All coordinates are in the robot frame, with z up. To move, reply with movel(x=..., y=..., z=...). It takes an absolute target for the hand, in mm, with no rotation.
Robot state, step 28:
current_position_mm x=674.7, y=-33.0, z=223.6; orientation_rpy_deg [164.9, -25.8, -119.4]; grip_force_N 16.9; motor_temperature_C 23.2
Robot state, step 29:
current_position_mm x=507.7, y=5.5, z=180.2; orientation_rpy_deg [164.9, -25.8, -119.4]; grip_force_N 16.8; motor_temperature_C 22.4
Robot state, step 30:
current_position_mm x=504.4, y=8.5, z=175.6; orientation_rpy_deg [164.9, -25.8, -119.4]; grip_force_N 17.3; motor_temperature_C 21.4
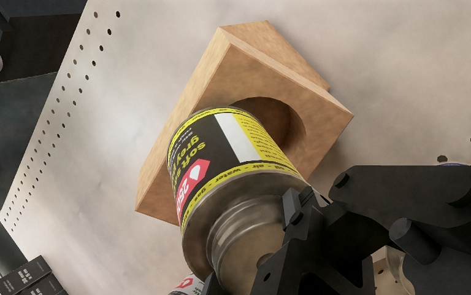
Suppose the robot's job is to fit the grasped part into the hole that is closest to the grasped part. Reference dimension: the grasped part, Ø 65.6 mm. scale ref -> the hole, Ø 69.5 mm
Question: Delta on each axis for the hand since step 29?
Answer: x=-3.3, y=3.0, z=-4.6
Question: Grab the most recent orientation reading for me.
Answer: [164.9, -25.8, -119.4]
